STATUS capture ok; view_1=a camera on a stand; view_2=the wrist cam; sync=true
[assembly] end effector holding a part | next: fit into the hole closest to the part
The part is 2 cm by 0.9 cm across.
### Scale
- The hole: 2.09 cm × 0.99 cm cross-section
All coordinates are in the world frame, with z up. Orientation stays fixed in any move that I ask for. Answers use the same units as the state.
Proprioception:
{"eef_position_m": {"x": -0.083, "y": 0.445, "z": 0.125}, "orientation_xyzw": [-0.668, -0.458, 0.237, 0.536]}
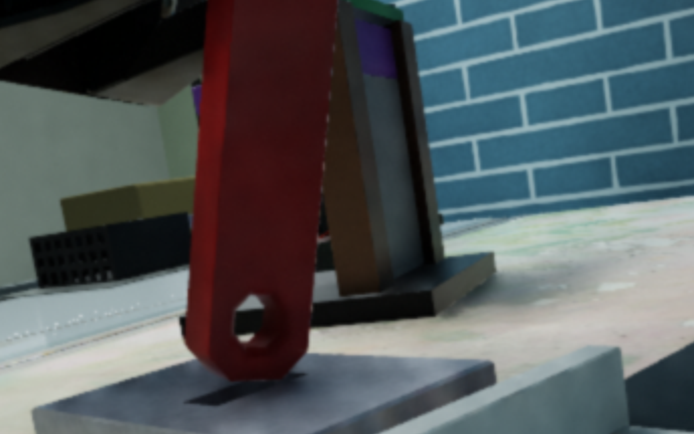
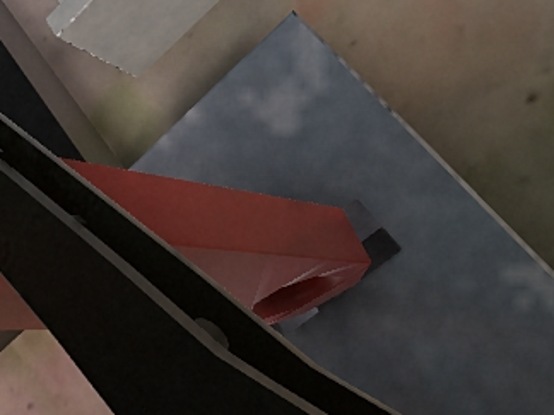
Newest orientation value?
[-0.668, -0.458, 0.237, 0.536]
